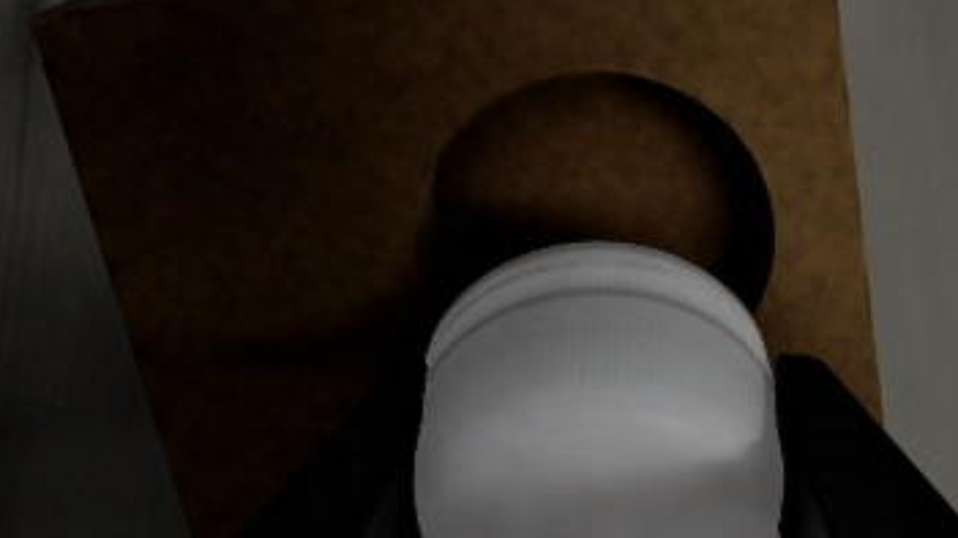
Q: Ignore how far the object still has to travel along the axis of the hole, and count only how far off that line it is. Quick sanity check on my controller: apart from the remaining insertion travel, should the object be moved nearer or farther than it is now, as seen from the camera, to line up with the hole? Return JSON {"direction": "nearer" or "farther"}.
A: {"direction": "nearer"}
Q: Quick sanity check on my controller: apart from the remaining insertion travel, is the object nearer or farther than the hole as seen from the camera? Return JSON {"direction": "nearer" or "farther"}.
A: {"direction": "farther"}
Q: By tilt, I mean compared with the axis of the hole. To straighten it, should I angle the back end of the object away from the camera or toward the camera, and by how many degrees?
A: Toward the camera, 9 degrees
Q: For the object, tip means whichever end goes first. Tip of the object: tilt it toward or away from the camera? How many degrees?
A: Away, 9°
